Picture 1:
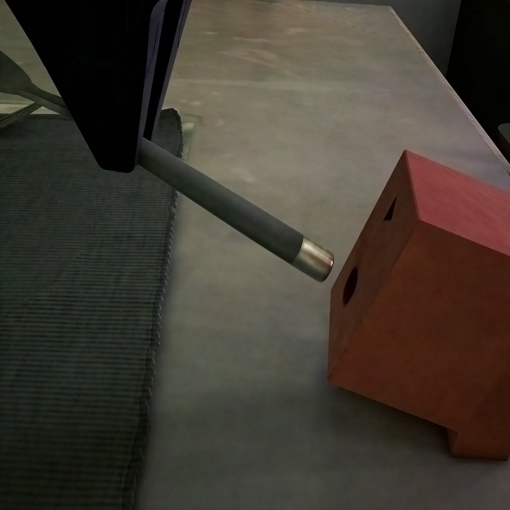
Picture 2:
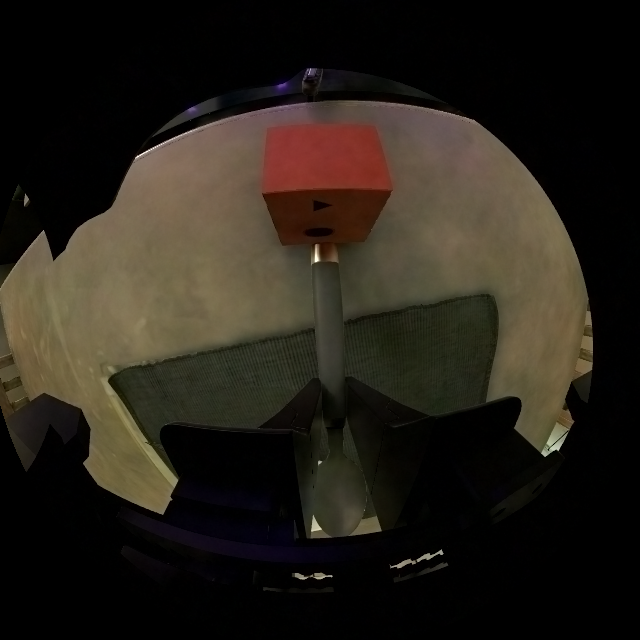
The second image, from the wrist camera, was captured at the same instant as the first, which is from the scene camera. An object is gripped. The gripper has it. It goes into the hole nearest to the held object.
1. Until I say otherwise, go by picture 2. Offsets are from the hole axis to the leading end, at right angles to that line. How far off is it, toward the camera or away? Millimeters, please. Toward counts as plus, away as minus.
+4 mm

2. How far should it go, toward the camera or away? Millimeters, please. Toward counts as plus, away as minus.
-4 mm

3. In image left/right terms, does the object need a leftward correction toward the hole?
Yes

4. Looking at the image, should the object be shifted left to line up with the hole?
Yes

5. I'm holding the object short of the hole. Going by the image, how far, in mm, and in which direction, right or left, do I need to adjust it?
2 mm, left

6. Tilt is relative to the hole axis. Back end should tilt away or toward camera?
away

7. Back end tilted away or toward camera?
toward
